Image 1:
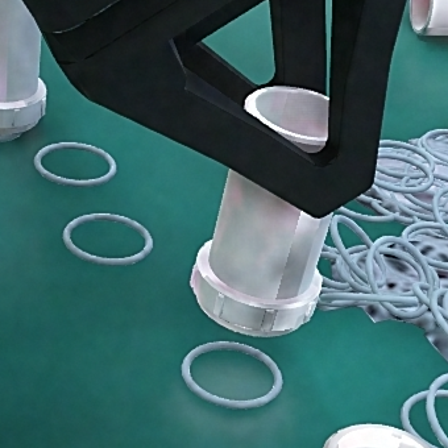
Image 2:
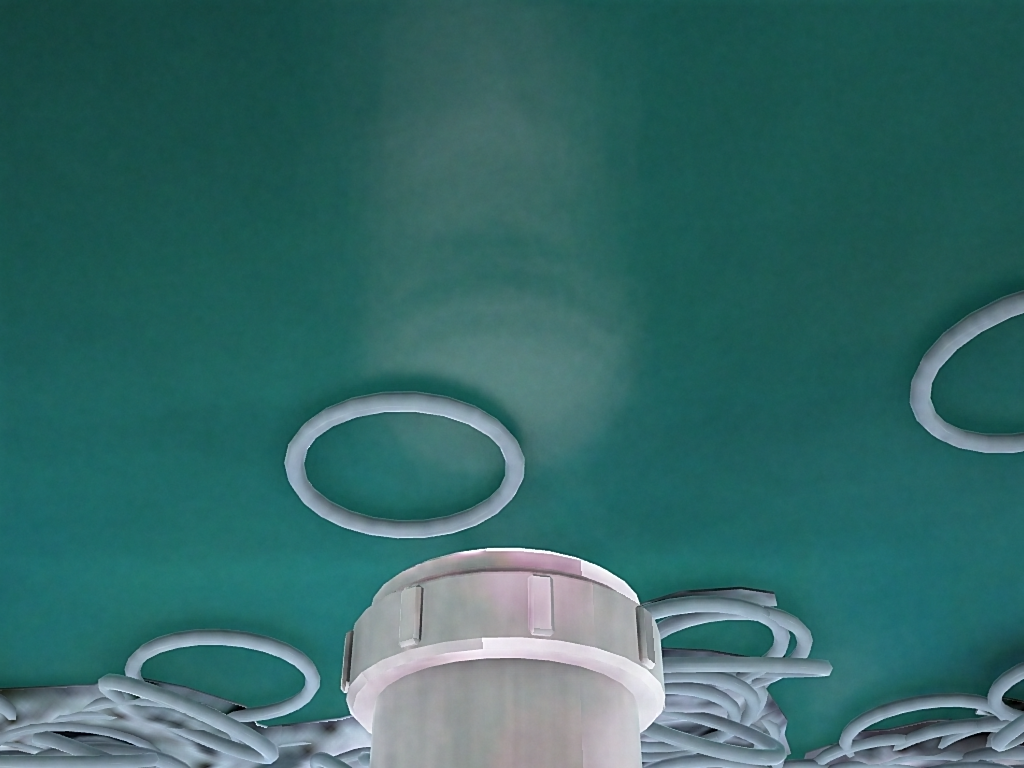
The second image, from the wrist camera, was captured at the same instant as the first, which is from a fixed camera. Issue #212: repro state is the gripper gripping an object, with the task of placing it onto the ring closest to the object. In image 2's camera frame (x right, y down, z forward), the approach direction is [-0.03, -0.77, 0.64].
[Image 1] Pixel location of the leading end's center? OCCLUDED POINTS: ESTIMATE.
(250,304)

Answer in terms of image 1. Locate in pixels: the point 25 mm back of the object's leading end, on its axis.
(274,214)

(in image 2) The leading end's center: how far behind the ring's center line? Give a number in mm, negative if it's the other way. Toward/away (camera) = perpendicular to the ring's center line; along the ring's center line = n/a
5.9

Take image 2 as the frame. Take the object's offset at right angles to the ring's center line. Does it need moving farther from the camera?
No.

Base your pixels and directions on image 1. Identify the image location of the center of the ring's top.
(232,371)

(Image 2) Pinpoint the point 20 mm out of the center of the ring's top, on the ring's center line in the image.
(399,658)

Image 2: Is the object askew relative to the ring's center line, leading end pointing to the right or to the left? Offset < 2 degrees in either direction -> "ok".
ok

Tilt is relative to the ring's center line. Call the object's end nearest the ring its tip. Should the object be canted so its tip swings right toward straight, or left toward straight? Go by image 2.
Left

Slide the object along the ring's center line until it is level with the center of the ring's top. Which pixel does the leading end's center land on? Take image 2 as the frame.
(502,508)

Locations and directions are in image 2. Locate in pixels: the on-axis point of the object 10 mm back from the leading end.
(505,707)

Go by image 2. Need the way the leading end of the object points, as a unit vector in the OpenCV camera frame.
[0.00, -0.80, 0.60]

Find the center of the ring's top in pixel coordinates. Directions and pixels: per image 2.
(405,476)

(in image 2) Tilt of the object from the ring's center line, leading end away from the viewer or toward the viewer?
Toward

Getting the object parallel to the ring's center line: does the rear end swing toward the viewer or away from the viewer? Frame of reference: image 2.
Toward

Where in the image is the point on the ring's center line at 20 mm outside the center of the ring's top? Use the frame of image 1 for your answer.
(246,302)

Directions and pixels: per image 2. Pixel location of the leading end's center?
(505,609)

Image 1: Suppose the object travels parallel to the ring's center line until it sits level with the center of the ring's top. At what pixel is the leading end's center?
(242,344)
